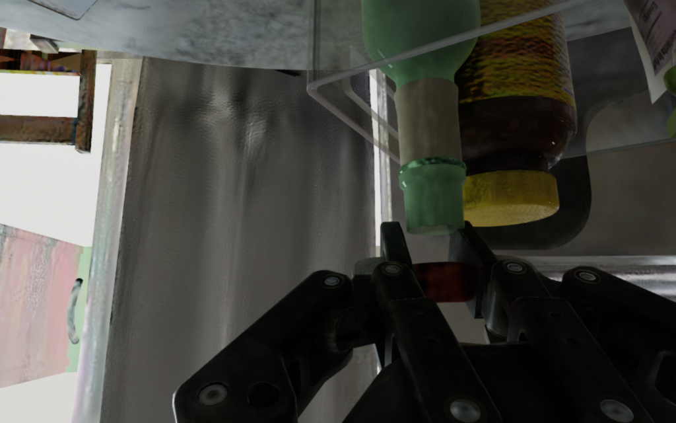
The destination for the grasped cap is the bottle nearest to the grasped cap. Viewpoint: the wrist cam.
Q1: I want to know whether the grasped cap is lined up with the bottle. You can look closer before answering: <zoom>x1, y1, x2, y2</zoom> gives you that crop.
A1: <zoom>360, 180, 500, 320</zoom>
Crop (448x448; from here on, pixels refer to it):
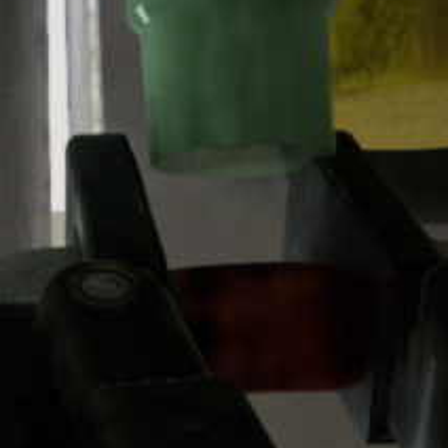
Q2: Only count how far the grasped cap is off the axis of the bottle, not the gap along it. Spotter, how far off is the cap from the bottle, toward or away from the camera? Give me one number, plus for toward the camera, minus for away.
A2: +5 mm
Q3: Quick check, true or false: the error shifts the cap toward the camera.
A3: True
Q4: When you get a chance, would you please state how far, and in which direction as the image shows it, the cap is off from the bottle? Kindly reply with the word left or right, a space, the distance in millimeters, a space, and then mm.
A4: left 2 mm
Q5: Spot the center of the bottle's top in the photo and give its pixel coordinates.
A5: x=242, y=162
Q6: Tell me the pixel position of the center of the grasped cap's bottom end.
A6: x=230, y=274
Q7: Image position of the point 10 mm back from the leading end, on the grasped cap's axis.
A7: x=237, y=364
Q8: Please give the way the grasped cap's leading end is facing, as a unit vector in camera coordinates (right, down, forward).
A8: [-0.03, -0.97, 0.23]
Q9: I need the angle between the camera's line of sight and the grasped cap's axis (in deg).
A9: 84
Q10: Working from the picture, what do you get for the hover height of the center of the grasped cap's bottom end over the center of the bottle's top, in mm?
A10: 14
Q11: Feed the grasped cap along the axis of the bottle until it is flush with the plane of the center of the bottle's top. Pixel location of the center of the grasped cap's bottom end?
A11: x=223, y=156
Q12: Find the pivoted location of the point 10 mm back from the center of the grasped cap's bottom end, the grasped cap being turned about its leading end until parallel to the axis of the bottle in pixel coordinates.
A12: x=236, y=364
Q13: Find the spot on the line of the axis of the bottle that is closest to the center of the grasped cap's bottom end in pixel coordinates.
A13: x=249, y=277
